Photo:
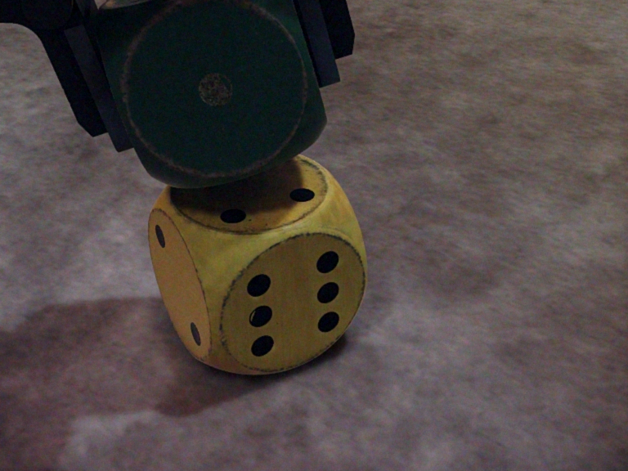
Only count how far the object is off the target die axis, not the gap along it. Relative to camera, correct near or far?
Near
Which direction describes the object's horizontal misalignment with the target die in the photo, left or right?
Left
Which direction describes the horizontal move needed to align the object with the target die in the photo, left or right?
Right
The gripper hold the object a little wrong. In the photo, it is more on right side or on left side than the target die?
Left side
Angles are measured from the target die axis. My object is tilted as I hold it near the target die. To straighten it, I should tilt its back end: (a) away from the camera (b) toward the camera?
b
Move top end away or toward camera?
toward
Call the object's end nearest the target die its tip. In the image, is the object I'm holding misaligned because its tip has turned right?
Yes
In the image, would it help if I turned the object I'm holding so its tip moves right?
No
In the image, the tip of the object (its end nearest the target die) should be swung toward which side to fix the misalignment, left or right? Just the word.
left
